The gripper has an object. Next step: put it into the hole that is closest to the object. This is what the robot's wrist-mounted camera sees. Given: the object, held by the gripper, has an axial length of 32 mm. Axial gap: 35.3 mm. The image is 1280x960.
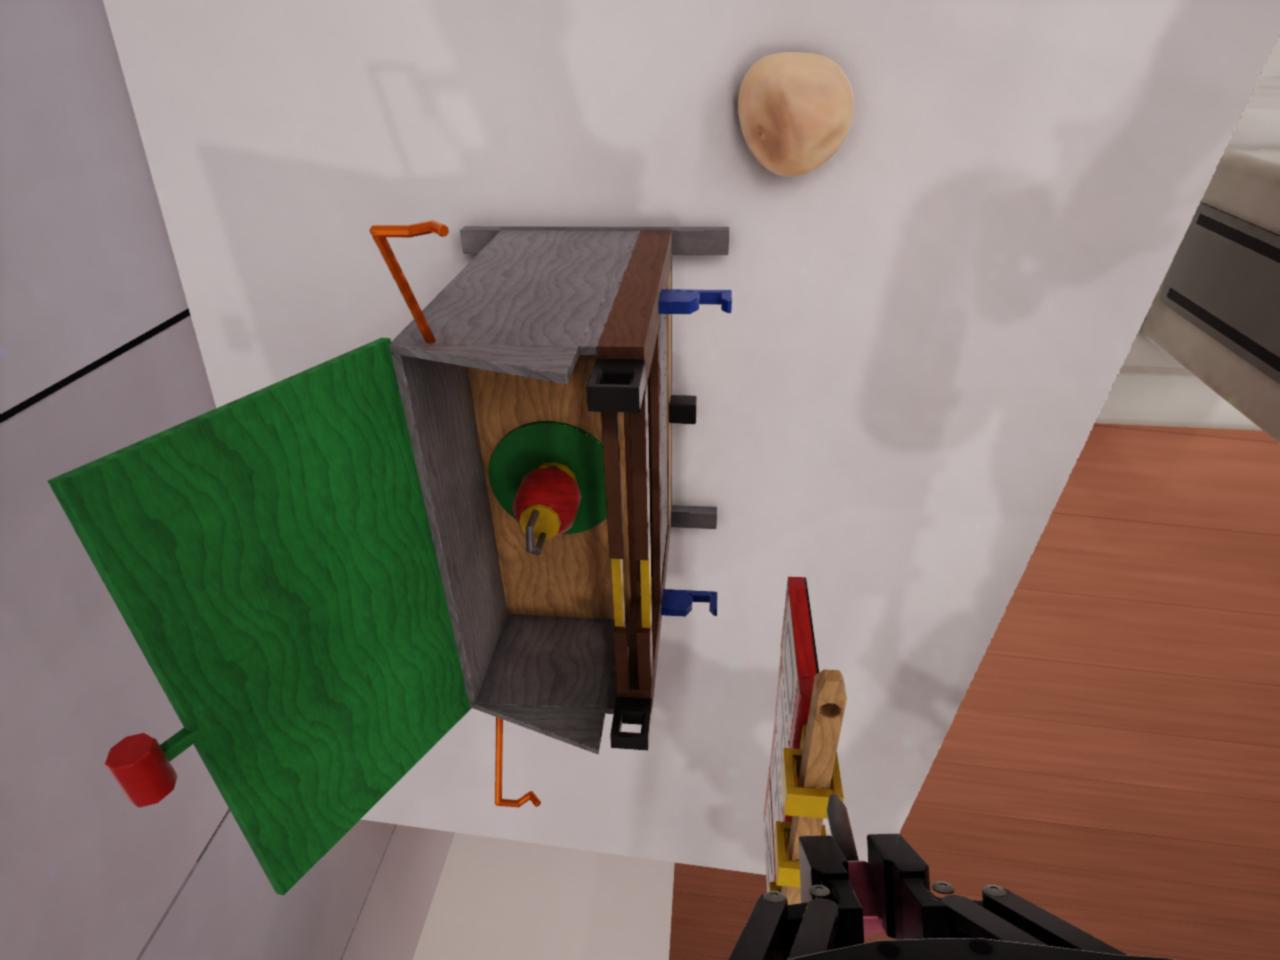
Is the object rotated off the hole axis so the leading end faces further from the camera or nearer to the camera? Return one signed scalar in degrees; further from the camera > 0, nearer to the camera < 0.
-9

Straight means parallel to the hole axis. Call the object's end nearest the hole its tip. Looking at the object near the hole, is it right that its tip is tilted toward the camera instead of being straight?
Yes

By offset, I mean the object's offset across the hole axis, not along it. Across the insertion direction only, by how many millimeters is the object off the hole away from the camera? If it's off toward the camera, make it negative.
-9 mm

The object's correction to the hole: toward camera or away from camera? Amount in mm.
Away from camera, 9 mm.

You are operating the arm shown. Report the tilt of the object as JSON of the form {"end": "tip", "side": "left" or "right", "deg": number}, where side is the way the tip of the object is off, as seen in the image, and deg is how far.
{"end": "tip", "side": "left", "deg": 5}

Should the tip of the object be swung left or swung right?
It should be swung right.

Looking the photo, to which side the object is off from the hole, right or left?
Left

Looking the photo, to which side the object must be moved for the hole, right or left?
Right

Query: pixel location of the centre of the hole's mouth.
x=830, y=710

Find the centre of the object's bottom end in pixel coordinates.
x=833, y=795

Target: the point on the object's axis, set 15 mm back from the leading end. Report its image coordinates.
x=846, y=853

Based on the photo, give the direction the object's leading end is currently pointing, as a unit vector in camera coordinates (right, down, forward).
[-0.02, -0.66, 0.75]

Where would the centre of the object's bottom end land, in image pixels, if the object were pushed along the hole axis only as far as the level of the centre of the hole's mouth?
x=819, y=691

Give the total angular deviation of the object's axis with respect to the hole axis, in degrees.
10°
